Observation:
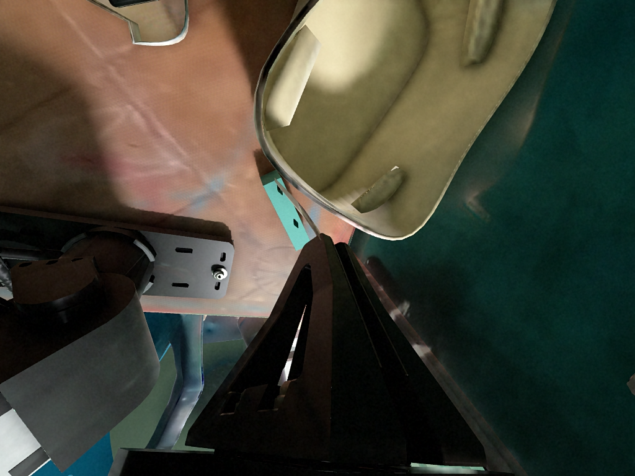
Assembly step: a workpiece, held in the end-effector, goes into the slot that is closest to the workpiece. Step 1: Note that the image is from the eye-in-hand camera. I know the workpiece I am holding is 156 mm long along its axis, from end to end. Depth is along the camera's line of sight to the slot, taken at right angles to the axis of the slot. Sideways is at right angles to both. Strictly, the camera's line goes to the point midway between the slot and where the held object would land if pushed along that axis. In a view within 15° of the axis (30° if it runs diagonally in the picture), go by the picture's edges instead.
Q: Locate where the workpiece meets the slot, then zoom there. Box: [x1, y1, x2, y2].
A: [230, 120, 330, 220]
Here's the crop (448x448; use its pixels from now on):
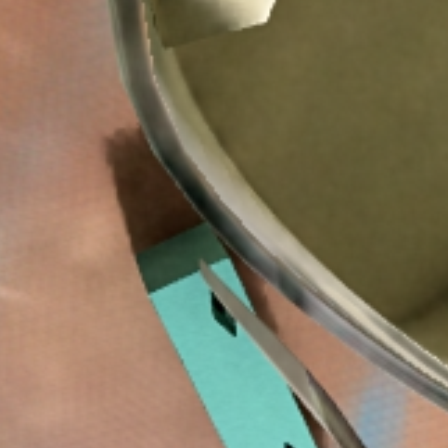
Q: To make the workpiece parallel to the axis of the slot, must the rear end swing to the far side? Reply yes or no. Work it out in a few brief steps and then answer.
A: If it were straight, the workpiece would be seen about 16° from end-on
It's seen about 13° from end-on
Its rear end leans 16 - 13 = 3° to the near side, so its leading end points to the far side
=> yes
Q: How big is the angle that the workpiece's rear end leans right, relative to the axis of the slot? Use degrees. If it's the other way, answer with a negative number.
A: 2
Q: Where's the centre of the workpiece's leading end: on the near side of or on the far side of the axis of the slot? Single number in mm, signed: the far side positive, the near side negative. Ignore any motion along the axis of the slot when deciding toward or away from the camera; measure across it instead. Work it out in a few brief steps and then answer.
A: Leading end at (206, 273), slot at (223, 312)
Gap along the axis ≈ 4.1 mm
Pushed straight in, it lands at (203, 268)
Its miss has a component of 48.3 px to the near side
Scale that way ≈ 4.97 px/mm
Offset = 48.3 / 4.97 = 9.7 mm
=> -9.7
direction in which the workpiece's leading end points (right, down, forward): [-0.28, -0.37, 0.89]
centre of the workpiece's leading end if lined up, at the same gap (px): (226, 318)
